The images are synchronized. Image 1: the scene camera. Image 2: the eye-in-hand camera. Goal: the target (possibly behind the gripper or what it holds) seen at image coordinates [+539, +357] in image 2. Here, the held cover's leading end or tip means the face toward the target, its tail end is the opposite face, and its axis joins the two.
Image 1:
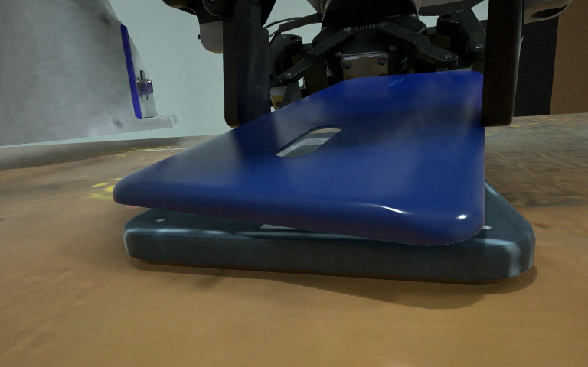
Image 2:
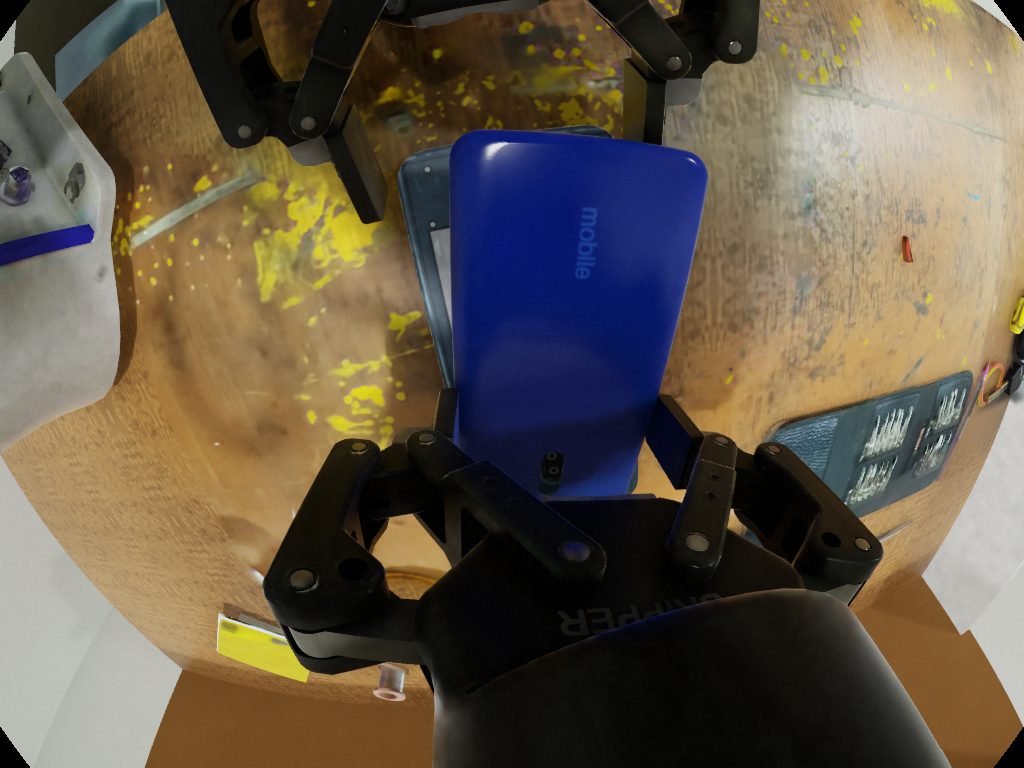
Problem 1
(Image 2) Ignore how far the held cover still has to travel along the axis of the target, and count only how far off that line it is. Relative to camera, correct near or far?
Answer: Near
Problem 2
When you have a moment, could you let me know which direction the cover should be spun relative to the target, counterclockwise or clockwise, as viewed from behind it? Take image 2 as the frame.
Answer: Counterclockwise
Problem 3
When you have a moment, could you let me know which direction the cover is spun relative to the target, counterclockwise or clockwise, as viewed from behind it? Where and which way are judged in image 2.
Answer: Clockwise
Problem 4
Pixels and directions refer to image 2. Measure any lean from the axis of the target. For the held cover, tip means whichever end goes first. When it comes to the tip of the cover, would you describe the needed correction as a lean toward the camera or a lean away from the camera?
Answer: Away
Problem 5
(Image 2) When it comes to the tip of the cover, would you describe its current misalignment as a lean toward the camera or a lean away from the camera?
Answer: Toward
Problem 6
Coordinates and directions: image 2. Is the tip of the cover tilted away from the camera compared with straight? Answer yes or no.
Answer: no
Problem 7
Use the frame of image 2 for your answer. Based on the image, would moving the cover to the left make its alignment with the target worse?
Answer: No
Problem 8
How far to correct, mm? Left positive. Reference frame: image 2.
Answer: 7 mm
